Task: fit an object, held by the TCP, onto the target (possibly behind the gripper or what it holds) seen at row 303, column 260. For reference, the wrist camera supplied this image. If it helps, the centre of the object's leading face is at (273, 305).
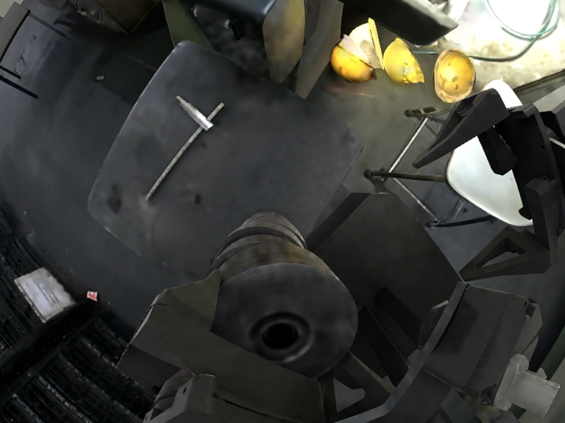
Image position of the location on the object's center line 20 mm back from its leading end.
(276, 320)
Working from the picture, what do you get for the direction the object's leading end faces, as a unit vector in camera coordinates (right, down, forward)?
[-0.14, -0.15, 0.98]
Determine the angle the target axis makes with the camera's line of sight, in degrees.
26.2
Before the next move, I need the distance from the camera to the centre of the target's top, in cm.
20.0 cm
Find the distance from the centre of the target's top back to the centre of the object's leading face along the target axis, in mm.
11
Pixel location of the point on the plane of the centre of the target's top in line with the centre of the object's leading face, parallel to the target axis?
(273, 299)
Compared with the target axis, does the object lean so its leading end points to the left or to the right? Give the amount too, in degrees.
7.8° left
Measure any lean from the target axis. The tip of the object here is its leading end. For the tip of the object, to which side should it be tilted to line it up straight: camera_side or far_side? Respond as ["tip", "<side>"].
["tip", "far_side"]
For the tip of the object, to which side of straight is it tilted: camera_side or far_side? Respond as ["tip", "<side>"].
["tip", "camera_side"]
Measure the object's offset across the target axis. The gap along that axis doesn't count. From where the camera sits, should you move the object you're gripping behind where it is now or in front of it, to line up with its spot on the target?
Behind
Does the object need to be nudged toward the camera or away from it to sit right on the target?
Away from it
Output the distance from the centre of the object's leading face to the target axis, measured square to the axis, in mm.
11
